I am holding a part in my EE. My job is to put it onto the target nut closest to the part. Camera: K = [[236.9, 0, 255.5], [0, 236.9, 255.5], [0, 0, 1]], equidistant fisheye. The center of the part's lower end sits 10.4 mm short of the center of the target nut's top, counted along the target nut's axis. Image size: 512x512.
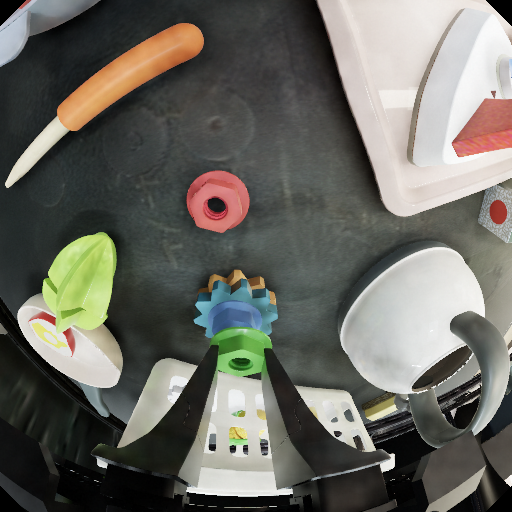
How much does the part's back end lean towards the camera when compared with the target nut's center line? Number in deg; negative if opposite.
0
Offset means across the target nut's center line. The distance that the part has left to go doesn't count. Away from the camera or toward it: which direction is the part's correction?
Away from the camera.
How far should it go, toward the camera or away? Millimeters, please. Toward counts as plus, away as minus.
-2.9 mm
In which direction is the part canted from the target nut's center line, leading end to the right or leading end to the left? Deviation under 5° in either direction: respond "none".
none
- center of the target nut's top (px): (234, 334)
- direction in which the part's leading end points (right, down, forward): [-0.04, -0.52, 0.85]
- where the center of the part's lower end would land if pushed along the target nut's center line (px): (241, 332)
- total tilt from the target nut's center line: 1°
